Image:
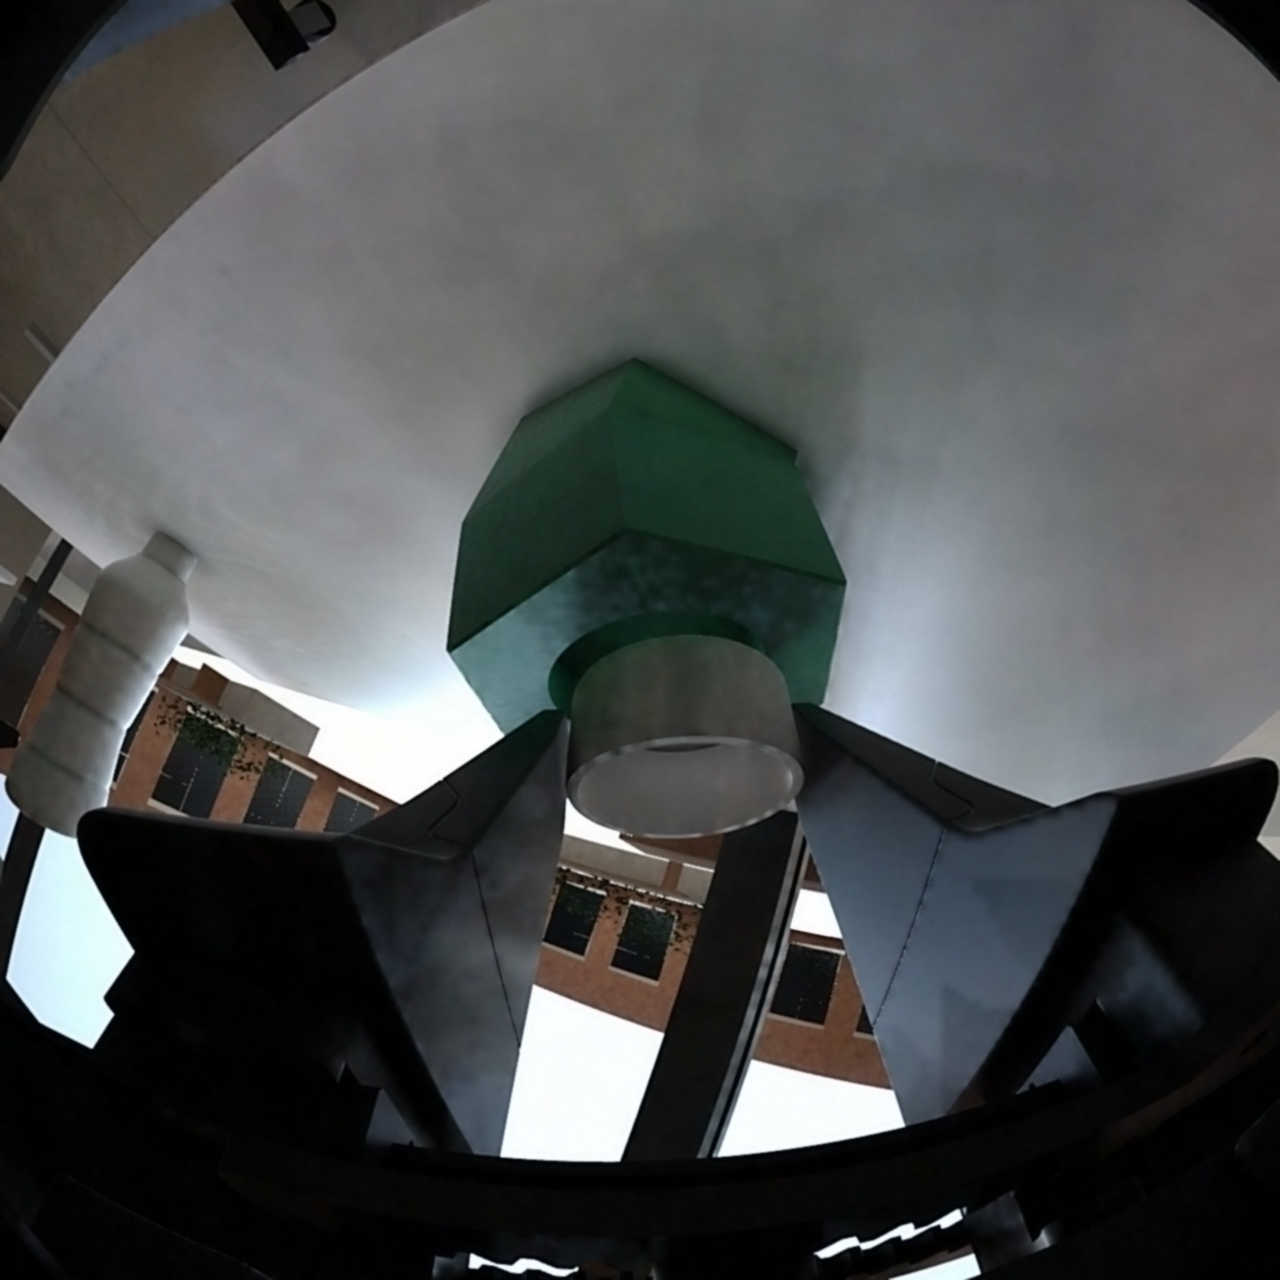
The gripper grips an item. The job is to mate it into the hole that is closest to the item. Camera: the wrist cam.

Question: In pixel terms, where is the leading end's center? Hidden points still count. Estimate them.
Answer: (680, 696)

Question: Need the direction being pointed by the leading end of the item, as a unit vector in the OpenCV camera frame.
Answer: [-0.01, -0.78, 0.62]

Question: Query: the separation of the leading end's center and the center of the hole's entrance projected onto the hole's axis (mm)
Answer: 3.9 mm

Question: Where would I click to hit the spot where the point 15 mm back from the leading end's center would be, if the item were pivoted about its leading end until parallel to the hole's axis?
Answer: (692, 772)

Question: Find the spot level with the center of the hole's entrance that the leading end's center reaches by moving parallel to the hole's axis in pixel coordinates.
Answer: (677, 678)

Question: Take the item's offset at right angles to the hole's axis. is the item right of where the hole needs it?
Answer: yes

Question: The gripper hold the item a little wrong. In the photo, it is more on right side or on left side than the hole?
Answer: Right side

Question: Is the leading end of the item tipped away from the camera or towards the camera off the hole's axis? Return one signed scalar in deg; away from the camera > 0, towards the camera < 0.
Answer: 2

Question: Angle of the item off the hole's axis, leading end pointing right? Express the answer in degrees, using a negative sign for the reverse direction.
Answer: 5

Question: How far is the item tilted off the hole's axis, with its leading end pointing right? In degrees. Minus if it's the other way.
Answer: 5
